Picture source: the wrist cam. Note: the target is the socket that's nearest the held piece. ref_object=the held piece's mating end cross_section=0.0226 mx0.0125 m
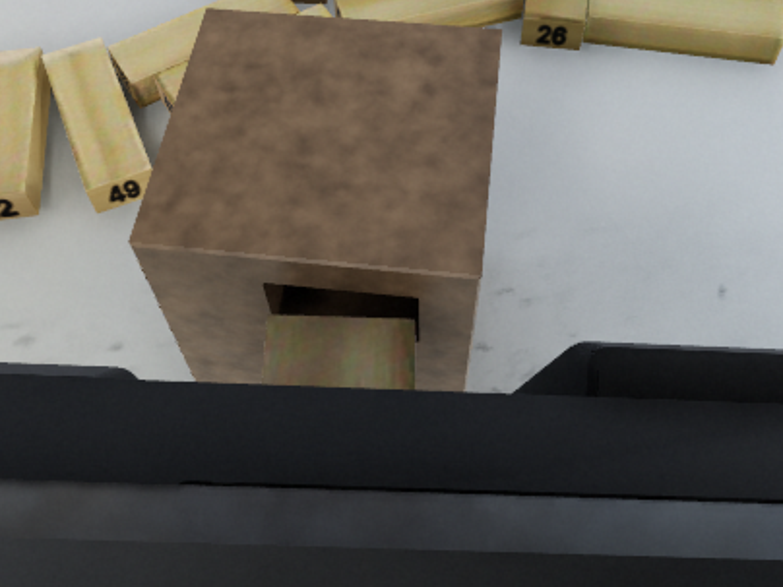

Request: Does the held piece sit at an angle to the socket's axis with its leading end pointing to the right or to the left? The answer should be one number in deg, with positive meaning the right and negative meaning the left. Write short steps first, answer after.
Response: Leading end at [341, 332]
10 mm back along its center line: [339, 392]
If it were straight, that would be at [331, 390]
The difference has a component of 8.1 px to the right
At about 6.62 px/mm, that's 8.1 / 6.62 = 1.2 mm
Its rear end leans asin(1.2 / 10) = 7° that way, so its leading end points to the left
=> -7
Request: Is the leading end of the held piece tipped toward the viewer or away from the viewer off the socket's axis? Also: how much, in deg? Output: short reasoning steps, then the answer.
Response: Leading end at [341, 332]
10 mm back along its center line: [339, 392]
If it were straight, that would be at [331, 390]
The difference has a component of 1.4 px away from the viewer
At about 2.71 px/mm, that's 1.4 / 2.71 = 0.5 mm
Its rear end leans asin(0.5 / 10) = 3° that way, so its leading end points toward the viewer
=> 3° toward
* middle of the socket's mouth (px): [343, 313]
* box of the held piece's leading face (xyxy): [266, 313, 416, 350]
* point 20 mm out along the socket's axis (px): [323, 430]
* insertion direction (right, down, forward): [0.13, -0.85, 0.51]
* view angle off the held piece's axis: 65°
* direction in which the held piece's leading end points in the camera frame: [0.01, -0.89, 0.45]
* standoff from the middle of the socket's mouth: 3.5 mm
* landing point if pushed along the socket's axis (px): [345, 313]
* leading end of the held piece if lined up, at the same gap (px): [340, 333]
